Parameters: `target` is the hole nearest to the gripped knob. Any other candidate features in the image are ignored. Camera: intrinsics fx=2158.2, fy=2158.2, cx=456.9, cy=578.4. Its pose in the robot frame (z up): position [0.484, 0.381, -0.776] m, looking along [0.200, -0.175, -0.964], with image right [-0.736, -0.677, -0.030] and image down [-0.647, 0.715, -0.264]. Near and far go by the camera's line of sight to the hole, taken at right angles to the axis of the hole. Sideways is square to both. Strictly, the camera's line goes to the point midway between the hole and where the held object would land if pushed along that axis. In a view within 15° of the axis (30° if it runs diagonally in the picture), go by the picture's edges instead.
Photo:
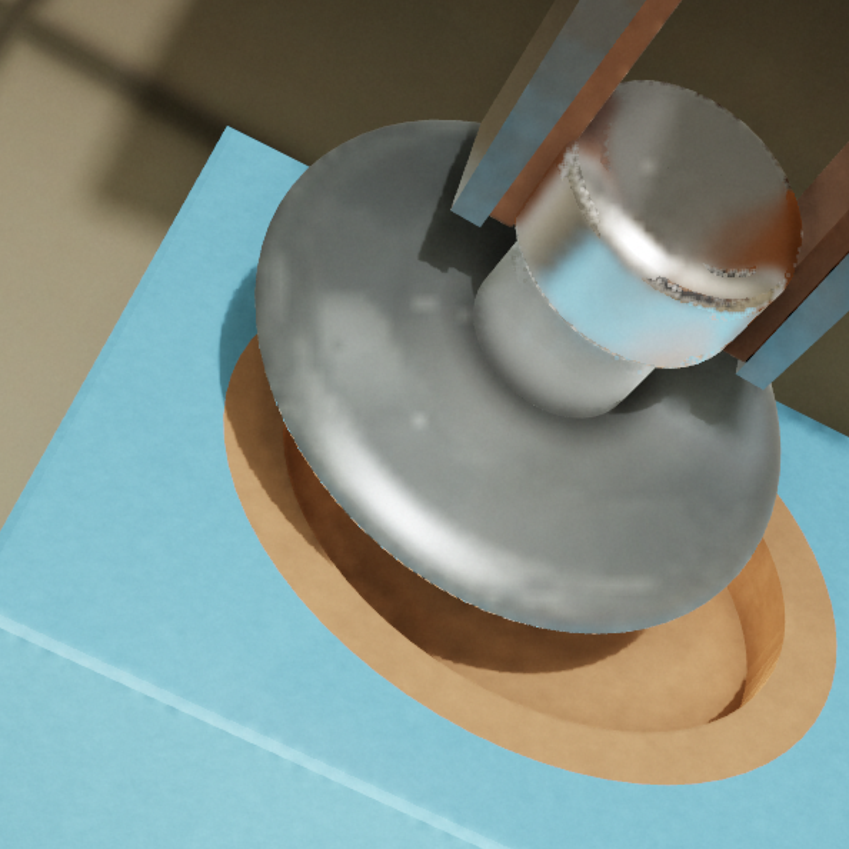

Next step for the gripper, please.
Tilt the gripped knob's rear end 8° left and 14° away from the camera, pivoting on its leading end. Shift the gripped knob 11.1 mm right and 6.8 mm away from the camera. Then guide it straight in.
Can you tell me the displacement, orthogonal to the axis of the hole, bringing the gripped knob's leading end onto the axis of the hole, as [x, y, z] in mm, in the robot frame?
[-8.9, -7.2, -6.1]
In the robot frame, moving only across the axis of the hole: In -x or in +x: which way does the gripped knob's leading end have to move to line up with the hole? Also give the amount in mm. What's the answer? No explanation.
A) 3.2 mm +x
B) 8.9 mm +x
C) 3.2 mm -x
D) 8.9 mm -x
D
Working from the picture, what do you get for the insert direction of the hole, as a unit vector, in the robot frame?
[0.00, 0.65, -0.76]
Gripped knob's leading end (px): (526, 369)
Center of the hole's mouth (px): (542, 513)
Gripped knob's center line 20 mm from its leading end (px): (609, 278)
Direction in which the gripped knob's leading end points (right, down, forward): [-0.44, 0.43, 0.79]
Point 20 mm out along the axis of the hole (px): (614, 401)
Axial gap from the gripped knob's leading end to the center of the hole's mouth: 21.6 mm
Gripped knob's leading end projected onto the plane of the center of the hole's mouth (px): (451, 494)
